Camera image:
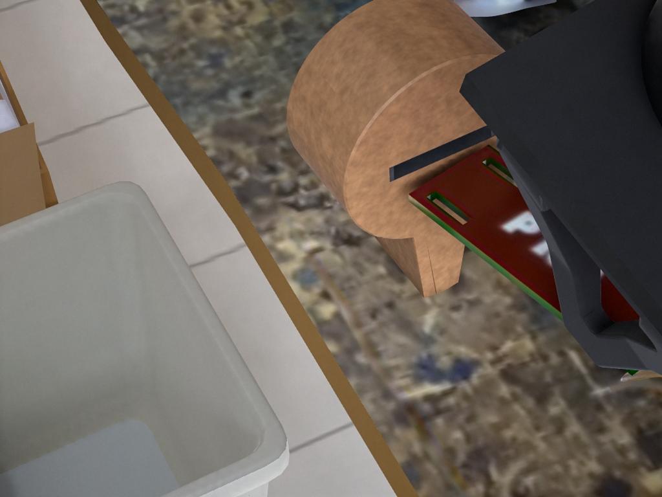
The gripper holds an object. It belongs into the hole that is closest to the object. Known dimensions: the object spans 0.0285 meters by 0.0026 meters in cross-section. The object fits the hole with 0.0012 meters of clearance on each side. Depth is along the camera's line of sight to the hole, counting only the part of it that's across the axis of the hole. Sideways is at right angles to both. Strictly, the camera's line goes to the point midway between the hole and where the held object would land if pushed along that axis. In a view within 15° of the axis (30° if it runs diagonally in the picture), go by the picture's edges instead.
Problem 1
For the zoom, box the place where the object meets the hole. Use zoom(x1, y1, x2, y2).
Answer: zoom(292, 30, 662, 400)
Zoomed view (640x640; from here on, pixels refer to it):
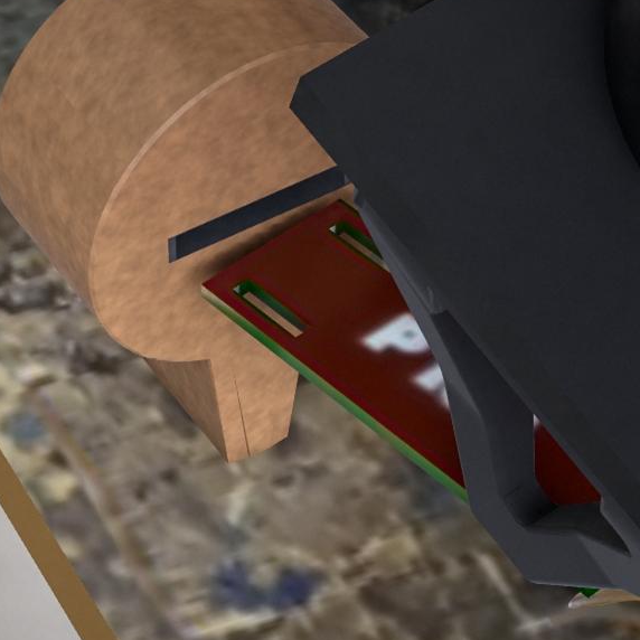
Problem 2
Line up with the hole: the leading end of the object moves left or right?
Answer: right
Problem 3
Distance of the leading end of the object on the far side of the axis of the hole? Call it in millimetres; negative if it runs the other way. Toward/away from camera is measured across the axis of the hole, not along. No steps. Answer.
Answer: 1.5
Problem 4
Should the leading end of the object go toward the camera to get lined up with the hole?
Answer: yes
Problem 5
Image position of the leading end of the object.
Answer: (271, 246)
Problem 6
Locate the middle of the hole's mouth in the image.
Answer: (261, 210)
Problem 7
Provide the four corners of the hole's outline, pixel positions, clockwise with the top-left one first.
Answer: (175, 236), (344, 162), (344, 185), (176, 259)
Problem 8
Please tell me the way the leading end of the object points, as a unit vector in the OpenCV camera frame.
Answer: [-0.62, -0.52, 0.59]
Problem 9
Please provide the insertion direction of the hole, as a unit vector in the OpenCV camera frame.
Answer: [-0.49, -0.63, 0.61]
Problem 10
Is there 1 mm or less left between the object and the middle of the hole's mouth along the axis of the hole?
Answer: no
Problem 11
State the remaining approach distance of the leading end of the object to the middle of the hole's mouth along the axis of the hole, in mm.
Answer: 5.4 mm
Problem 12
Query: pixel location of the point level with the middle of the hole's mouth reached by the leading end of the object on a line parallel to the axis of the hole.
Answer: (252, 226)
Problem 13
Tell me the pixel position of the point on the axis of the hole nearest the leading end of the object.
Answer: (280, 231)
